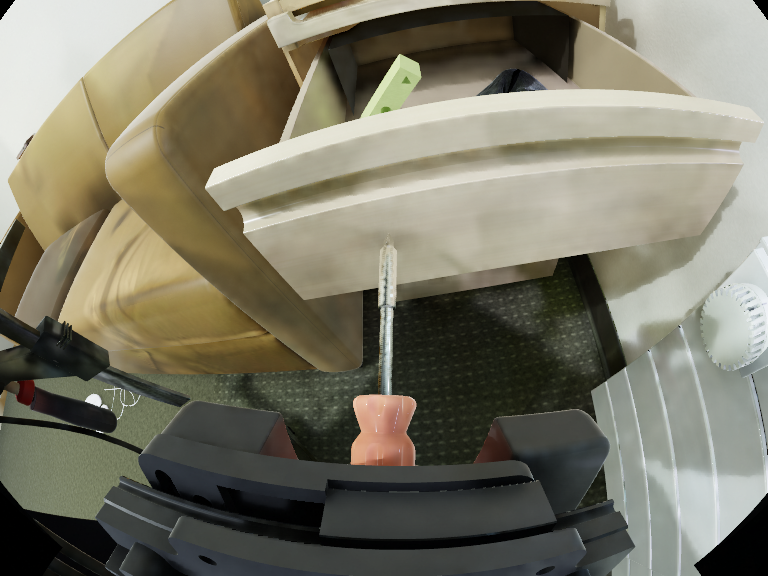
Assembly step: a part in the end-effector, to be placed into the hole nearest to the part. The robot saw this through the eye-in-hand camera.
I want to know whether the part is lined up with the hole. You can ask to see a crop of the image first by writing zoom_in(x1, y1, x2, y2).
zoom_in(300, 70, 530, 300)
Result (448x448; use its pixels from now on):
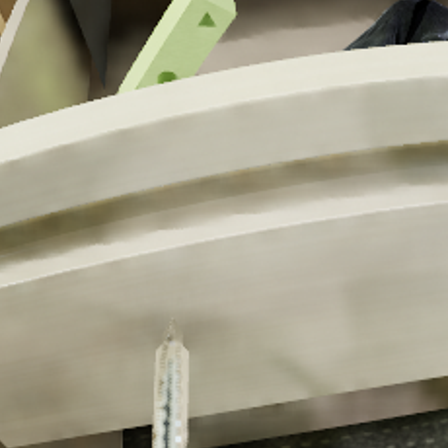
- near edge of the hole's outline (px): (167, 71)
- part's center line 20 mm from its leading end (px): (171, 378)
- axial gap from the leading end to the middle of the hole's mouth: 149.9 mm
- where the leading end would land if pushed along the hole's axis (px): (178, 80)
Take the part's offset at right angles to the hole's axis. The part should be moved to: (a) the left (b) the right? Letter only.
a
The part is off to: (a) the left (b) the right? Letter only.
b
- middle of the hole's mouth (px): (167, 80)
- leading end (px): (172, 319)
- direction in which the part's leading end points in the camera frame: [0.03, -0.91, 0.41]
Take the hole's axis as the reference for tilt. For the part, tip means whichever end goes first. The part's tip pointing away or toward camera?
toward
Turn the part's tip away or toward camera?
away
